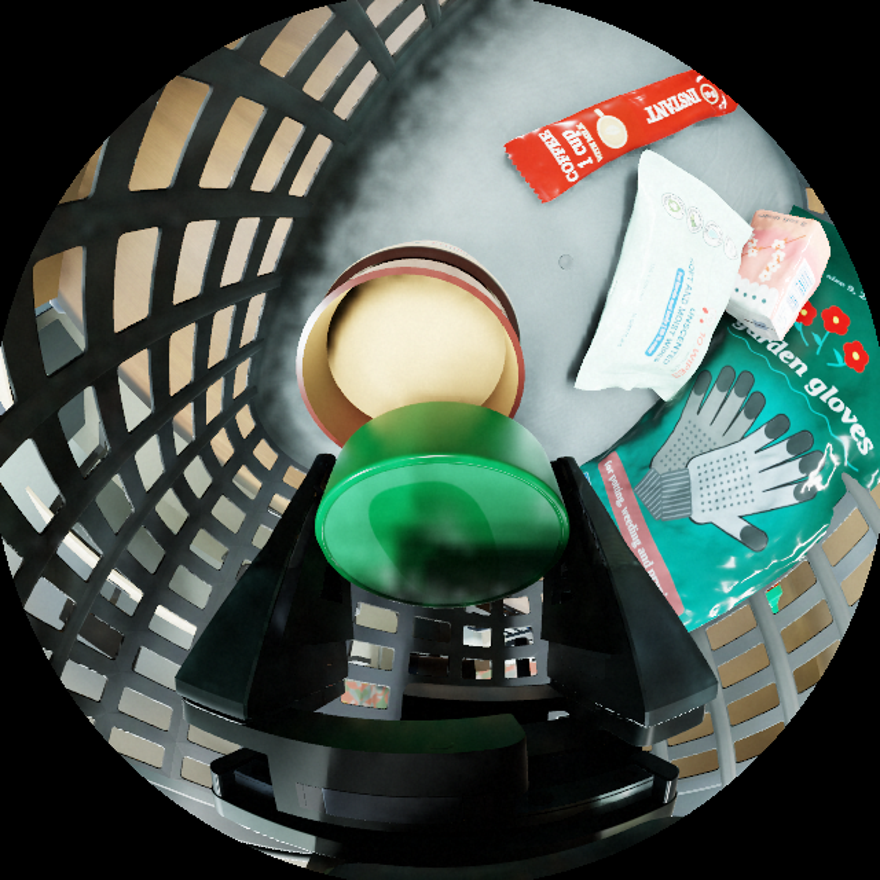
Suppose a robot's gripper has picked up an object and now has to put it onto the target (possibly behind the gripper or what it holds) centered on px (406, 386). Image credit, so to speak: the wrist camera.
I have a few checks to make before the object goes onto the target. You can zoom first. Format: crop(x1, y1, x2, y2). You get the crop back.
crop(160, 180, 640, 660)
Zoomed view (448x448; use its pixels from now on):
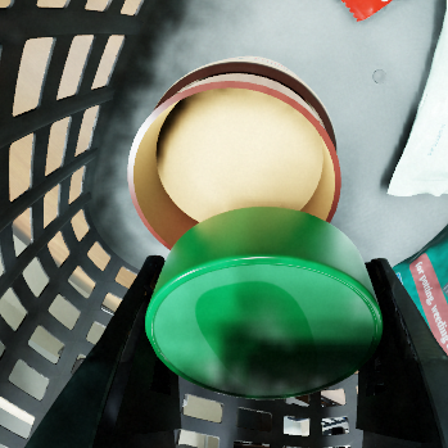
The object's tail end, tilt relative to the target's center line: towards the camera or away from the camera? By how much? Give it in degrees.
towards, 4 degrees
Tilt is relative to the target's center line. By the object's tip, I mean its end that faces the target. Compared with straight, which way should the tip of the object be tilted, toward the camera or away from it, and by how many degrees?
Toward the camera, 4°
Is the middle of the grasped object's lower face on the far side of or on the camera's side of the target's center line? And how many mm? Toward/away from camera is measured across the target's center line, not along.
far side, 33.8 mm
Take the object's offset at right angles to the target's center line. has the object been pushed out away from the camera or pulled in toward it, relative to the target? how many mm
pushed out away from the camera, 33.8 mm
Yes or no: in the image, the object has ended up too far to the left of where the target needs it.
No
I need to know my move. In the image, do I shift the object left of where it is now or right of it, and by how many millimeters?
Left of it, 12.4 mm
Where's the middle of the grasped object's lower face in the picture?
[264, 299]
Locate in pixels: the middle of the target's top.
[230, 192]
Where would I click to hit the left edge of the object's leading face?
[163, 289]
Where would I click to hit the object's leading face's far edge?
[256, 355]
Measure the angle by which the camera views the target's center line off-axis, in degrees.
30 degrees
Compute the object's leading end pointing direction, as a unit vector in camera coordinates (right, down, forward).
[0.02, -0.57, 0.82]
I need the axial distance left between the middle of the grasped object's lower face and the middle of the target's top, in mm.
6.9 mm
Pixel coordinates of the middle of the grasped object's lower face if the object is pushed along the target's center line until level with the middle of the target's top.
[264, 283]
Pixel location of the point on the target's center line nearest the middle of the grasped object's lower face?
[227, 206]
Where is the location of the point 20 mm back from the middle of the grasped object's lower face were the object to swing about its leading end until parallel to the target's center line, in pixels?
[263, 352]
